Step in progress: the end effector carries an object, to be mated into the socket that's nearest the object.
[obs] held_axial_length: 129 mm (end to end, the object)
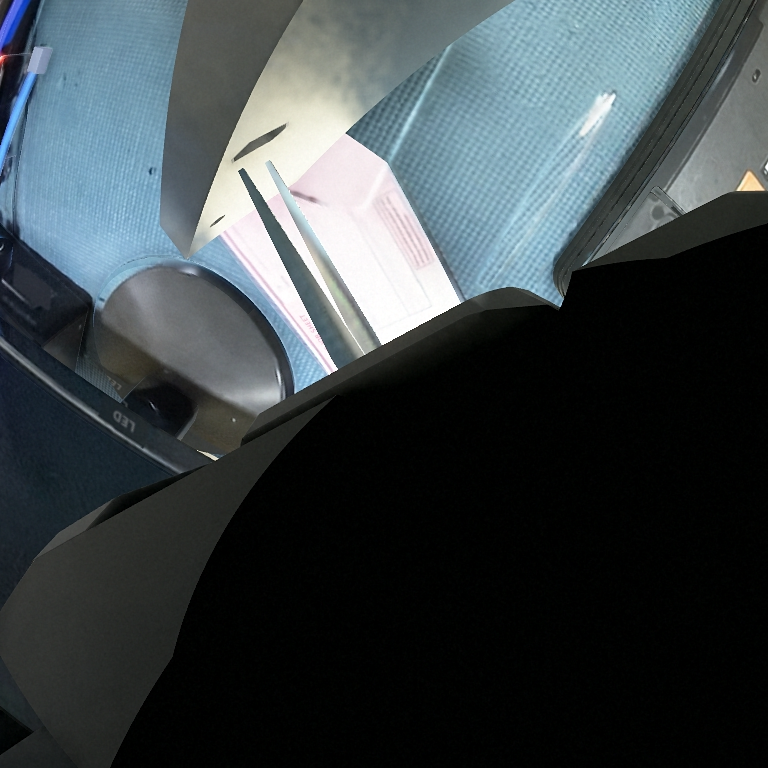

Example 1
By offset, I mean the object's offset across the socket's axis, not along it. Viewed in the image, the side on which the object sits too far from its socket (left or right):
Left
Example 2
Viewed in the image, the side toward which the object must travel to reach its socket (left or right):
Right
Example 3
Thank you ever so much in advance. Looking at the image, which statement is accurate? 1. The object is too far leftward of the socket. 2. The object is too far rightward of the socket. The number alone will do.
1
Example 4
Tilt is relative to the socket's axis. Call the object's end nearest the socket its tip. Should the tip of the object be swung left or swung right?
It should be swung left.
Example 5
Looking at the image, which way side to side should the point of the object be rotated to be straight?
Left
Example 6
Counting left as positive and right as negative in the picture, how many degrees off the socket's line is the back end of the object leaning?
6°
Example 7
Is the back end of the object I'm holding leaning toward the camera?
Yes.
